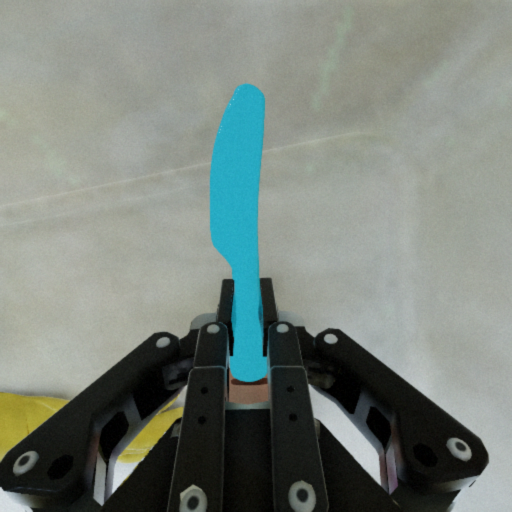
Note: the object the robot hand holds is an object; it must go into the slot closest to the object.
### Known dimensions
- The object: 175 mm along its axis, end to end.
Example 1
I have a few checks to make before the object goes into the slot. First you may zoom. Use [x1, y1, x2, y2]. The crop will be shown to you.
[150, 250, 330, 430]
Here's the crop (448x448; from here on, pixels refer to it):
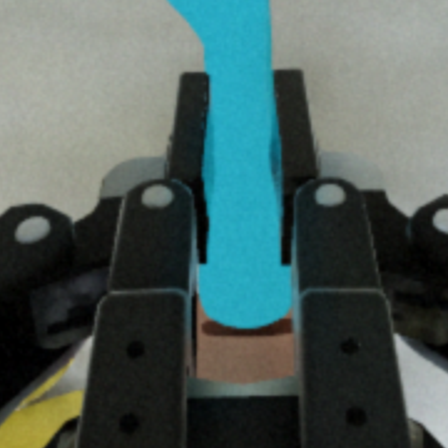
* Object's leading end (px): (247, 322)
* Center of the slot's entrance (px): (249, 328)
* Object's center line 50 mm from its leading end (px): (242, 189)
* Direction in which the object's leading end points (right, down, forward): [0.01, 0.87, 0.50]
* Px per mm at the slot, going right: 3.5
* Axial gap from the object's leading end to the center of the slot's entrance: 4.7 mm
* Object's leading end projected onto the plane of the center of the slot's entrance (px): (248, 336)
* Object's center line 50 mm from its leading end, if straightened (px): (243, 160)

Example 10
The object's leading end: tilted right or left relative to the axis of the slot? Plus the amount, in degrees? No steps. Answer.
Right, 0.4°

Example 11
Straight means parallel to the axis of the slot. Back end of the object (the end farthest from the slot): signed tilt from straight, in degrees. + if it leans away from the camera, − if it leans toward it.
-13.7°

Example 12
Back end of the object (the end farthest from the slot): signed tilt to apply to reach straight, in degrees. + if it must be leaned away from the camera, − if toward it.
13.7°
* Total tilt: 13.7°
